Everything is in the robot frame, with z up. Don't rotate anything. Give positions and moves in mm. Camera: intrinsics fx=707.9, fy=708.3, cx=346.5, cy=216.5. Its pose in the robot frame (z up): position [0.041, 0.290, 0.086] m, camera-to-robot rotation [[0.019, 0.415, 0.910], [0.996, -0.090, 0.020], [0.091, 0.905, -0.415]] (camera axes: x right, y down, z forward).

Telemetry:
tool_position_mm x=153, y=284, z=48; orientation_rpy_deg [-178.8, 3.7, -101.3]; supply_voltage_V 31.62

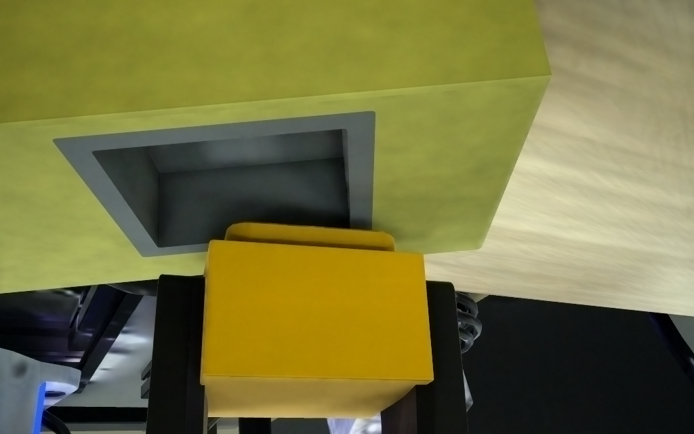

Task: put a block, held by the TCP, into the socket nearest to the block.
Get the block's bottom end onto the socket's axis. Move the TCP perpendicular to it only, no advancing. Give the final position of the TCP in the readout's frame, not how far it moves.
x=136, y=277, z=48
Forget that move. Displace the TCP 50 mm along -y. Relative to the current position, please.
x=0, y=-50, z=0
